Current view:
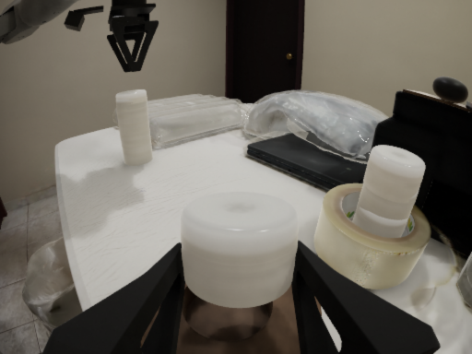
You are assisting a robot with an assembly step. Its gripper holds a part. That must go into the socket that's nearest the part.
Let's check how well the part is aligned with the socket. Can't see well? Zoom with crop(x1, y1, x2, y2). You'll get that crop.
crop(120, 94, 380, 354)
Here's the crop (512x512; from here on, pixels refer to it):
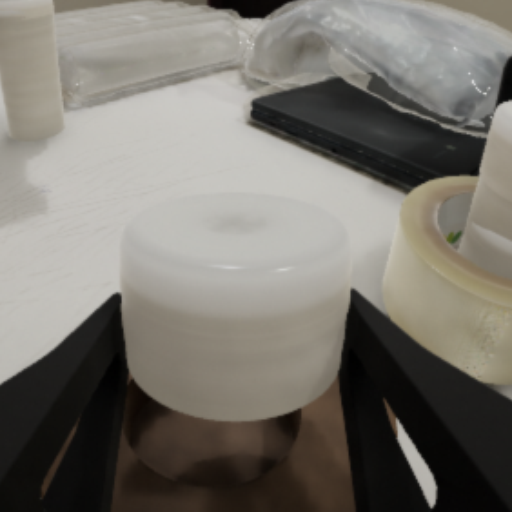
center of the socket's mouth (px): x=210, y=407
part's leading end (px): x=233, y=349
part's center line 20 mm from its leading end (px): x=235, y=279
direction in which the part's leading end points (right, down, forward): [-0.01, 0.98, 0.22]
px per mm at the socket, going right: 3.3
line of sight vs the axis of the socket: 33°
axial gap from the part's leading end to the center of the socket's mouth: 33.3 mm
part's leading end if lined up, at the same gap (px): x=209, y=337

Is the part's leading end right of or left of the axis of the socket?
right

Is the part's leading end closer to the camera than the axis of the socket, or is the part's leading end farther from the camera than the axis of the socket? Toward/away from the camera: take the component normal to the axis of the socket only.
closer

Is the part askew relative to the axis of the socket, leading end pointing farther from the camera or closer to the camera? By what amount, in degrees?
14° closer

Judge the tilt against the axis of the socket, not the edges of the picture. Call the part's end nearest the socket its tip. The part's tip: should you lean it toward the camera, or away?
away
